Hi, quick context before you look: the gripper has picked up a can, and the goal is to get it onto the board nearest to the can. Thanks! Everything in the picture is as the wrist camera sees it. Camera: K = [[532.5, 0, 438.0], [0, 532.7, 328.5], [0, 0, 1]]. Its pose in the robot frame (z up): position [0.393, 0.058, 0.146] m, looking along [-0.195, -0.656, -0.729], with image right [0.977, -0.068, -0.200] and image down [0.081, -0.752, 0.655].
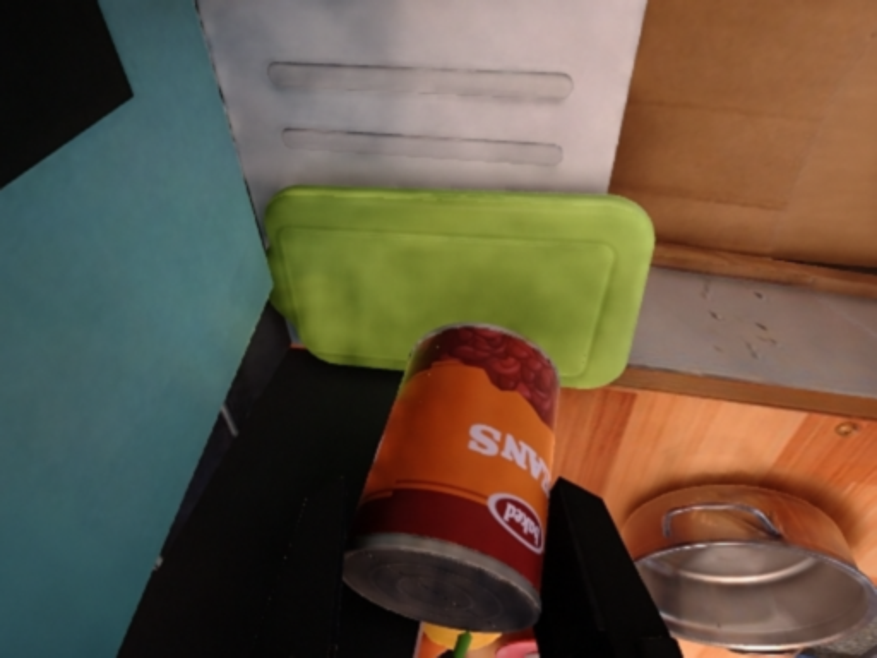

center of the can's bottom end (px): (482, 376)
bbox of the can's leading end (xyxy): [409, 321, 560, 421]
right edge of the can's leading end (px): (556, 396)
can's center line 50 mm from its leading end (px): (445, 543)
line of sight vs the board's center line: 40.7 degrees
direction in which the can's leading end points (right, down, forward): [0.22, -0.70, 0.68]
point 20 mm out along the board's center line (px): (423, 343)

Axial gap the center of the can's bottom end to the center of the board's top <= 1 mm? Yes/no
no
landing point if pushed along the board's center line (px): (494, 313)

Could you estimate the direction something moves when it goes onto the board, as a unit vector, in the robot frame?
[0.00, 0.00, -1.00]

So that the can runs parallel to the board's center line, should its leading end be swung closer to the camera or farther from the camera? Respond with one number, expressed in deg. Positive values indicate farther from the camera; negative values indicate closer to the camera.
4.0

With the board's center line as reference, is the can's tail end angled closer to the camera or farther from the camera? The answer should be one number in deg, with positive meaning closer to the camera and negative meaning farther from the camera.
-4.0

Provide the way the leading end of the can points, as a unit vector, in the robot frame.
[0.03, 0.06, -1.00]

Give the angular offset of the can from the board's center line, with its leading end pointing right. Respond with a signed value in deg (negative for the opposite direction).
0.8

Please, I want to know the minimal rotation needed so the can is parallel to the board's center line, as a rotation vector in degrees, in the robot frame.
[-4, 2, 0]

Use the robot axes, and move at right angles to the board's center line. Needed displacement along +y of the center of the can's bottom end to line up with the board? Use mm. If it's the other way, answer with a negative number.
2.4

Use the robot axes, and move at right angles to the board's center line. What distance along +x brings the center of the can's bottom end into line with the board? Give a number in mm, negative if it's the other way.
-19.7
